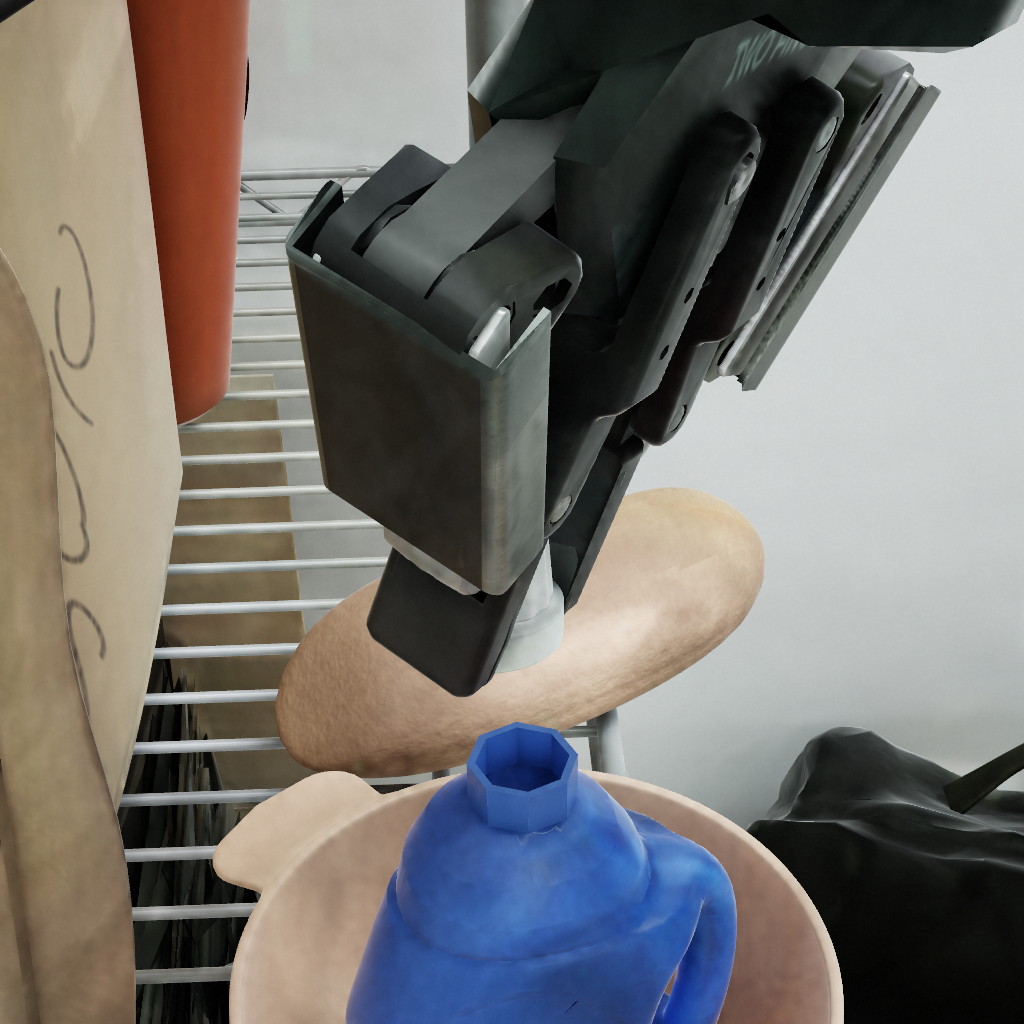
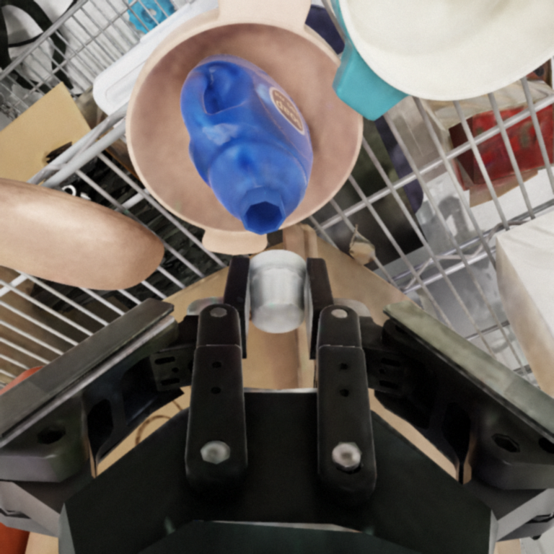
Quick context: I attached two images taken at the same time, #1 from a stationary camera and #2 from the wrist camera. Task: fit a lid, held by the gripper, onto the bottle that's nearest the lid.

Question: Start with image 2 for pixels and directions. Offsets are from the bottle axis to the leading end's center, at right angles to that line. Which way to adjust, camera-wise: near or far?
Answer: Near.
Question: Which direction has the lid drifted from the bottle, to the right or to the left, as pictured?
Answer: It has drifted to the right.
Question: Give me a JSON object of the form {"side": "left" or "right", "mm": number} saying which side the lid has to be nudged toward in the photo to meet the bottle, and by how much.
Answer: {"side": "left", "mm": 2}
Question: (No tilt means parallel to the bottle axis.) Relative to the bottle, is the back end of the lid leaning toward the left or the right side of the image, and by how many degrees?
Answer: Toward the left side, 4 degrees
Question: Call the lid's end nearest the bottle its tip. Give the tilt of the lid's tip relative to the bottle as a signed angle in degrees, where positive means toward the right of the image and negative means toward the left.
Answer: +4°
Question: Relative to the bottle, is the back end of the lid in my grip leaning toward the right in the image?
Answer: No
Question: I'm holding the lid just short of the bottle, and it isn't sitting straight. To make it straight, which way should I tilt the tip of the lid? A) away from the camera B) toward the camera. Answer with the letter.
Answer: A
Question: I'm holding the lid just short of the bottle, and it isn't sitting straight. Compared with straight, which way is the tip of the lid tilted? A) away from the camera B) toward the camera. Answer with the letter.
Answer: B
